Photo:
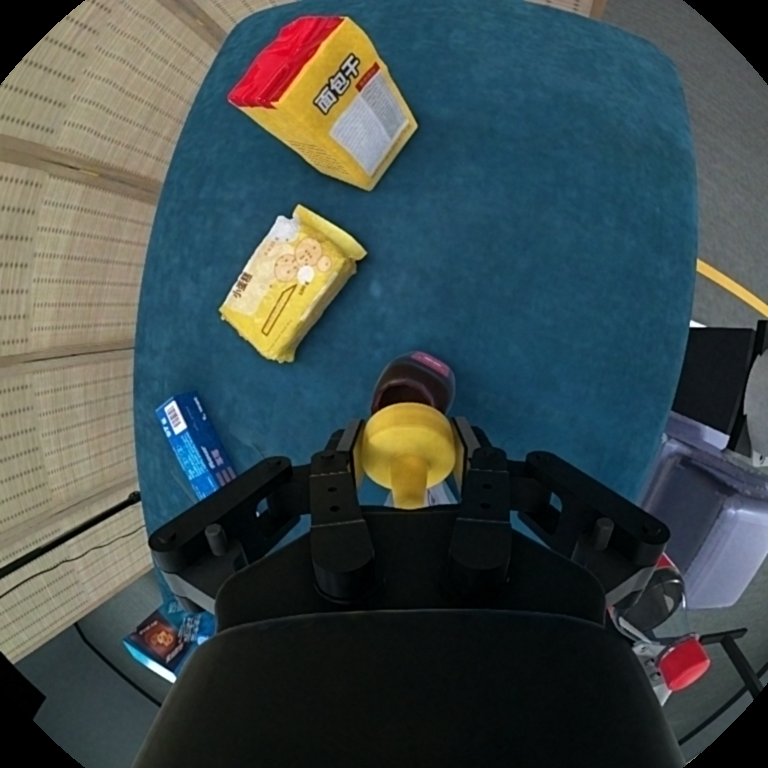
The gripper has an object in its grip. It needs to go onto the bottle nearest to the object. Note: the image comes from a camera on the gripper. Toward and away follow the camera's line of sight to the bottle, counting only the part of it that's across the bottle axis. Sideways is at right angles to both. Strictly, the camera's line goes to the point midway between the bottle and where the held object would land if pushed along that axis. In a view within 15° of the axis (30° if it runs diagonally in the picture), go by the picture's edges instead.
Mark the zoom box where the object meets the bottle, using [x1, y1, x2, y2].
[310, 350, 510, 550]
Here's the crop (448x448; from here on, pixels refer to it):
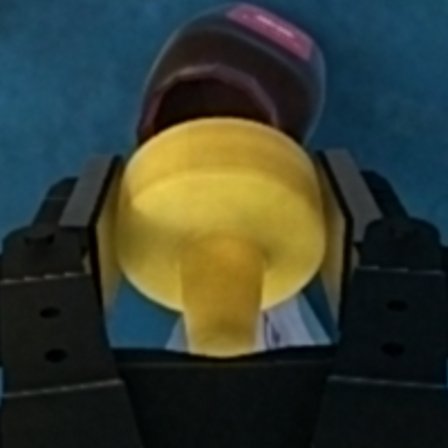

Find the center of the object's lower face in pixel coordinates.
(219, 196)

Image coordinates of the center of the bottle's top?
(204, 141)

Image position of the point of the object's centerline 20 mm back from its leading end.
(221, 268)

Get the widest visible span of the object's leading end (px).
198

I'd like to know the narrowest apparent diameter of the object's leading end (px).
146

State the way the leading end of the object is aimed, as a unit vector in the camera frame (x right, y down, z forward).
[0.04, -0.55, 0.84]

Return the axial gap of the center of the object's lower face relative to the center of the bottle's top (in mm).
31.4

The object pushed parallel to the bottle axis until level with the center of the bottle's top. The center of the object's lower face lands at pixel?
(237, 158)

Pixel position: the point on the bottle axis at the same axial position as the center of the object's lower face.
(181, 177)

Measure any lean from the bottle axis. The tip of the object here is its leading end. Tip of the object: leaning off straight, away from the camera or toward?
Toward

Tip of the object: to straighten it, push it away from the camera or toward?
Away

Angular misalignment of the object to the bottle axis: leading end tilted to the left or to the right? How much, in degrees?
19° left

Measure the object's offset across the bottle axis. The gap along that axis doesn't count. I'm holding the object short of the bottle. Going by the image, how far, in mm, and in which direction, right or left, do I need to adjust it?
8.9 mm, left

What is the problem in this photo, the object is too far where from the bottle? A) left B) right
B
